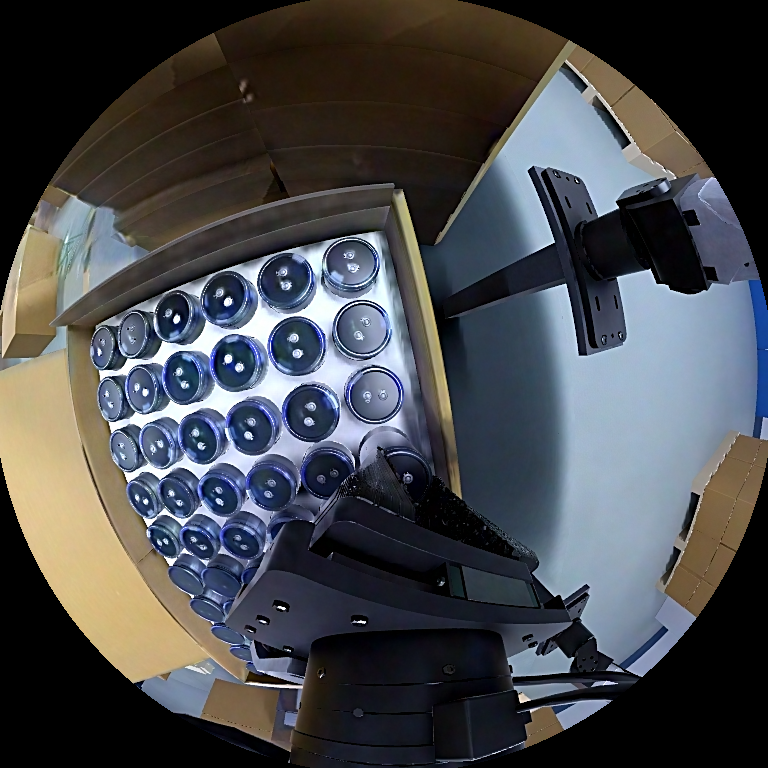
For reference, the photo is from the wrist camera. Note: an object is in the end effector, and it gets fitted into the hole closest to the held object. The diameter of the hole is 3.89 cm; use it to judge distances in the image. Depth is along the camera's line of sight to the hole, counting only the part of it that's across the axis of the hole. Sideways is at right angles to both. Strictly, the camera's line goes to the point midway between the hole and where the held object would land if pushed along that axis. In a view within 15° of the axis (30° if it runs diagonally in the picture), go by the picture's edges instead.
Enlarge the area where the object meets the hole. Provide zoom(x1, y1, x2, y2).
zoom(340, 400, 440, 500)
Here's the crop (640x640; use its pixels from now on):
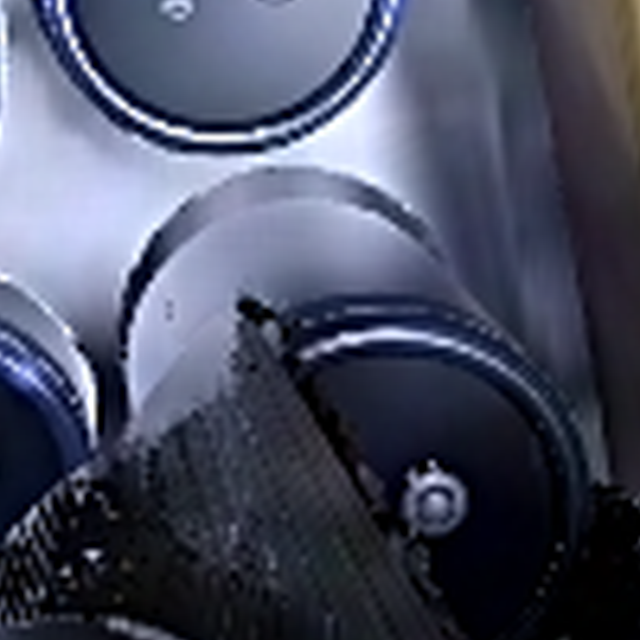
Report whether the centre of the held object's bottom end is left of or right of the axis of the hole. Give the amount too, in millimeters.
1 mm left
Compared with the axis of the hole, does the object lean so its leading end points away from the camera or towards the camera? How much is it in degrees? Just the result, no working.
4° away
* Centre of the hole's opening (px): [288, 330]
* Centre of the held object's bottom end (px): [296, 361]
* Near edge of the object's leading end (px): [224, 213]
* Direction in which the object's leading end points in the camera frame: [-0.14, -0.03, 0.99]
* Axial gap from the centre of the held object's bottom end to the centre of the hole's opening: 9 mm
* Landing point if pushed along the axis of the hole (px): [283, 335]
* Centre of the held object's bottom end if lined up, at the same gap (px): [302, 356]
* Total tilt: 4°
